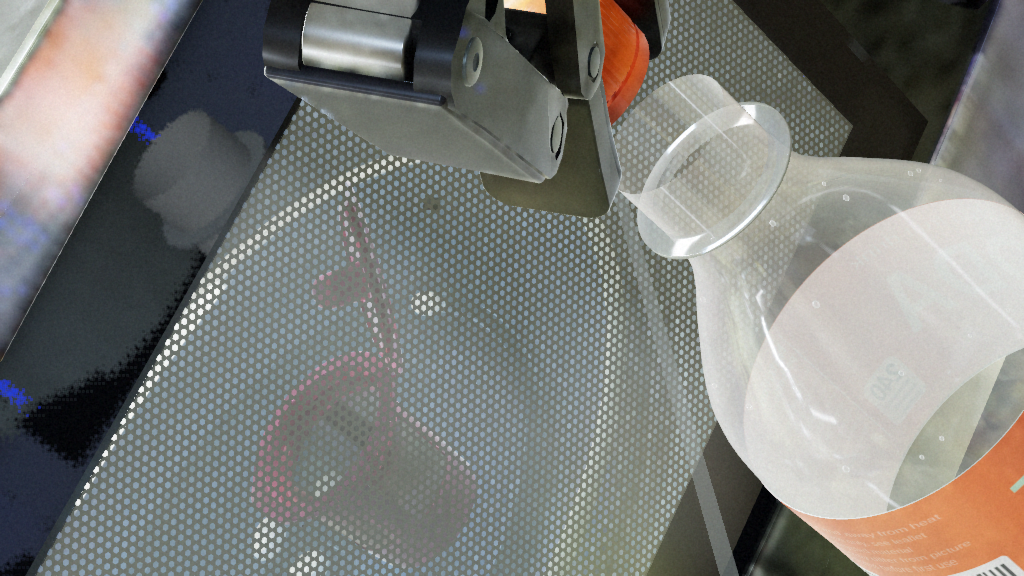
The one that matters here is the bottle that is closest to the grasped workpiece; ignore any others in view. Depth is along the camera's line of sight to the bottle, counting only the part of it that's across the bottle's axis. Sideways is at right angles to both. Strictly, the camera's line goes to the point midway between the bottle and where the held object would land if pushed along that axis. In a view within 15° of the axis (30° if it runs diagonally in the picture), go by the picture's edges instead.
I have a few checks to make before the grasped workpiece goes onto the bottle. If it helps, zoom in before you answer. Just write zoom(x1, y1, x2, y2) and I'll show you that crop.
zoom(350, 20, 870, 540)
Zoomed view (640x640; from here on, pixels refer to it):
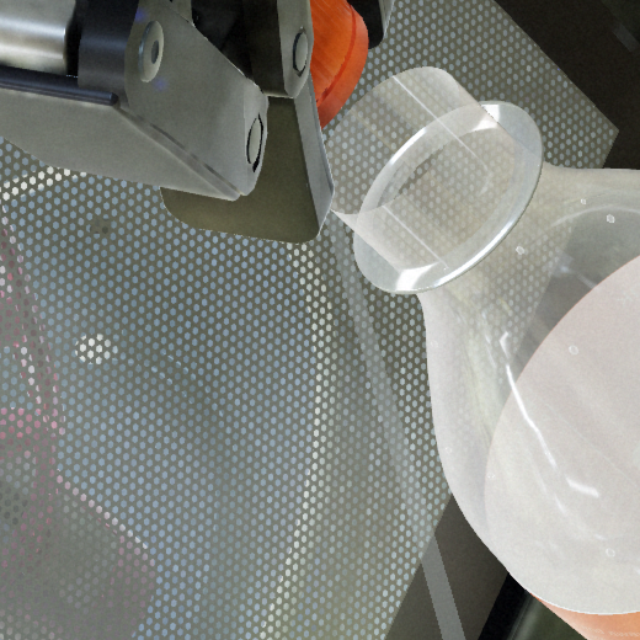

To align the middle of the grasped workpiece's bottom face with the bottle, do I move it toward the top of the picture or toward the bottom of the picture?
Up

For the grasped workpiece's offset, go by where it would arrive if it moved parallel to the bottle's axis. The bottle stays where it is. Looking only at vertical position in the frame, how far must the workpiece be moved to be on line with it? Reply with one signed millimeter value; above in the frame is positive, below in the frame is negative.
+5.1 mm

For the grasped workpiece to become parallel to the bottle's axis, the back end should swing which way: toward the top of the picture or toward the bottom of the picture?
Down

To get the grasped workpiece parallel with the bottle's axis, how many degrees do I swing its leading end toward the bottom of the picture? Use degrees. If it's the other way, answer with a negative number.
-3.5

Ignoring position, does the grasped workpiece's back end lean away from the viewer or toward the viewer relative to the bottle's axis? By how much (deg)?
2.1 degrees toward

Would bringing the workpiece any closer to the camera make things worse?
Yes

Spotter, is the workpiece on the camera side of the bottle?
Yes
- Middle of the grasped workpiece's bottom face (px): [277, 87]
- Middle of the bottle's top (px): [442, 192]
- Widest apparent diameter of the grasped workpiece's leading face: 218 px
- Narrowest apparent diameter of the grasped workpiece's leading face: 118 px
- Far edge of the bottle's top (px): [395, 148]
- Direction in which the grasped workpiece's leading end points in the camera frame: [0.59, 0.57, 0.58]
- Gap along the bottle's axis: 34.6 mm
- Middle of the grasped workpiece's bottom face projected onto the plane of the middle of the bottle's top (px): [430, 230]
